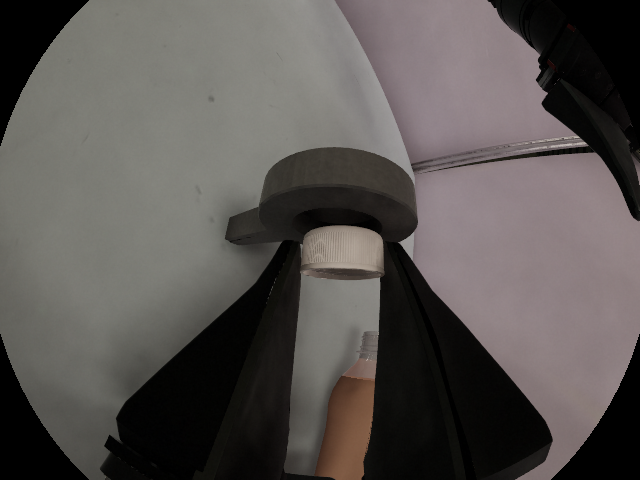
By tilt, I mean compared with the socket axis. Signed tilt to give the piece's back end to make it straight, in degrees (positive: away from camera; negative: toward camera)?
-2°

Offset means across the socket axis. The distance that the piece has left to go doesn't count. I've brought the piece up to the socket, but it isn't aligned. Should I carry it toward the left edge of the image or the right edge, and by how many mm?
The left edge, 2.5 mm

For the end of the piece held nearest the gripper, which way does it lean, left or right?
right

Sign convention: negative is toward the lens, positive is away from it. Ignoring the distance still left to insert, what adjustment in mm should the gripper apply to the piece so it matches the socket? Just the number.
-4.4

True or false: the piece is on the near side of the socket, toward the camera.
False
